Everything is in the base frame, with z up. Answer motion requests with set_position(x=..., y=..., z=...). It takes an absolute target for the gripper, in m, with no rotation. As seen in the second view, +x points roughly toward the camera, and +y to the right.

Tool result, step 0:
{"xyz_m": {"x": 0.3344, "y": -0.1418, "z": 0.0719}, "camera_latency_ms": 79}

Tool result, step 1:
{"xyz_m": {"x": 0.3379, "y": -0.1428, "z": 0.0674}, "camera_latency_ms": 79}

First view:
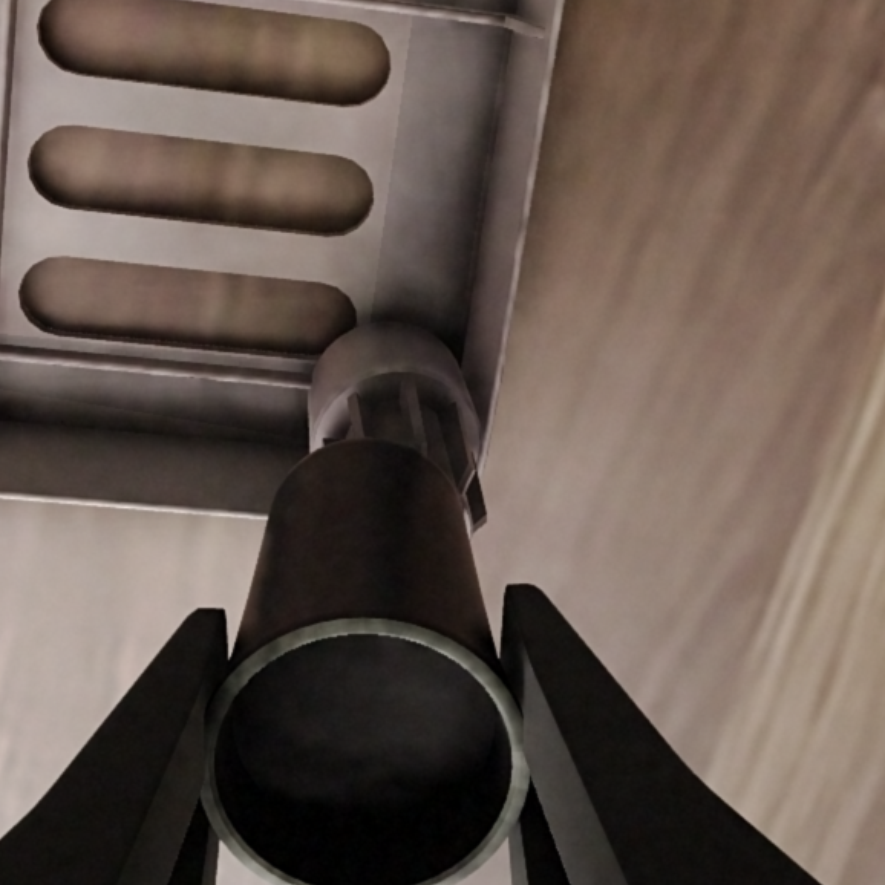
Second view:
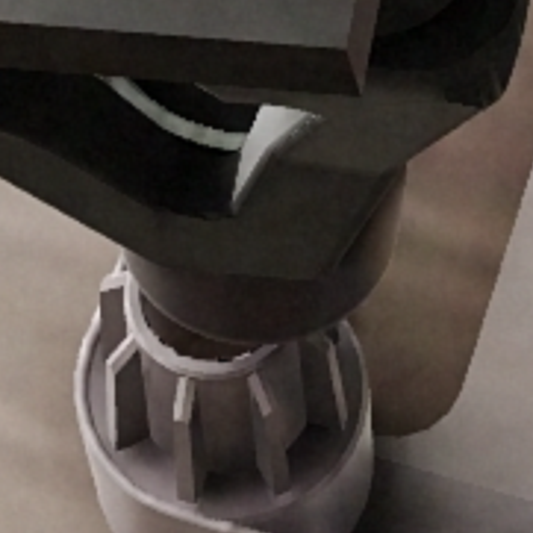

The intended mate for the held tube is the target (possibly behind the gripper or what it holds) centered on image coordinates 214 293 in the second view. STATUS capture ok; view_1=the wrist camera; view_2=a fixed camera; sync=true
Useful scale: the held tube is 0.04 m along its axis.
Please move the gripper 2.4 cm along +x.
set_position(x=0.3619, y=-0.1428, z=0.0674)
